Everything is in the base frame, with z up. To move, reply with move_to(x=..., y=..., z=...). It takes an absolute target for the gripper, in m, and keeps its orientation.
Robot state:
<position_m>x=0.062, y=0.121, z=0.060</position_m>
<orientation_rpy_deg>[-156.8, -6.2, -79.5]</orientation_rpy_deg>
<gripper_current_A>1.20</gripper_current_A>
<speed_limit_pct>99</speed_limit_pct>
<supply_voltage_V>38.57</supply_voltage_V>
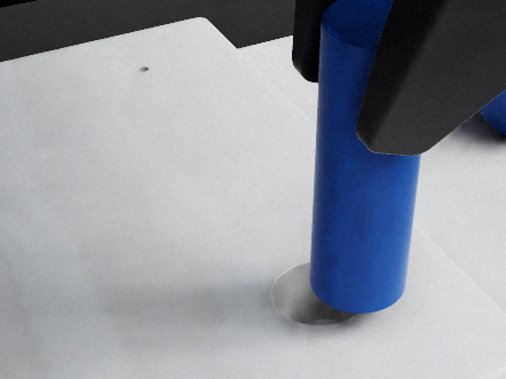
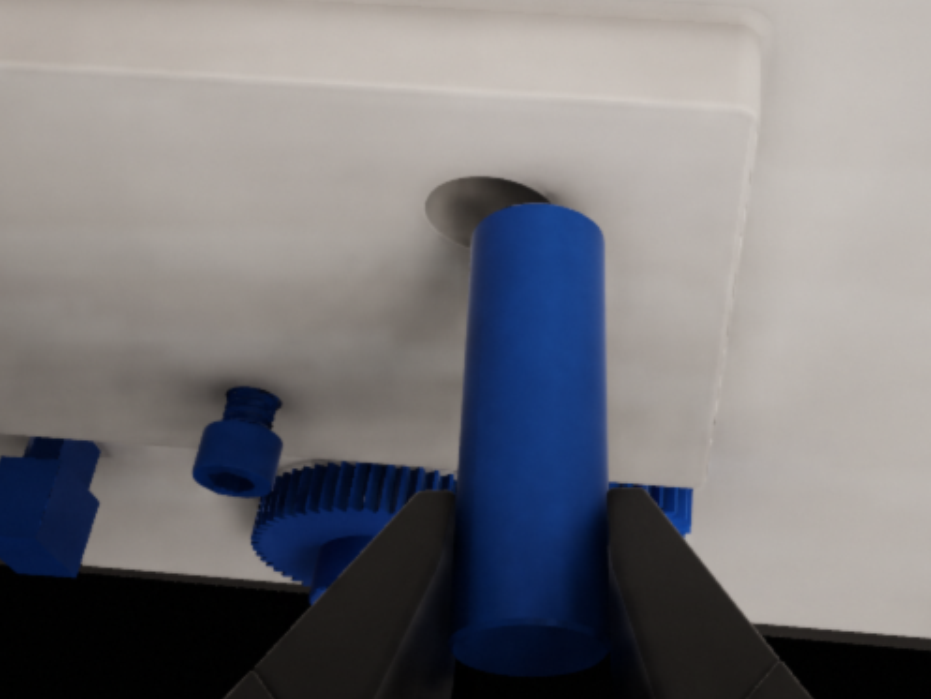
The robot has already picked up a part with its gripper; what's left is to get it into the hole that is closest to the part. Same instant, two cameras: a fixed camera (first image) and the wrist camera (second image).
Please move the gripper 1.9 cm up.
move_to(x=0.062, y=0.121, z=0.079)
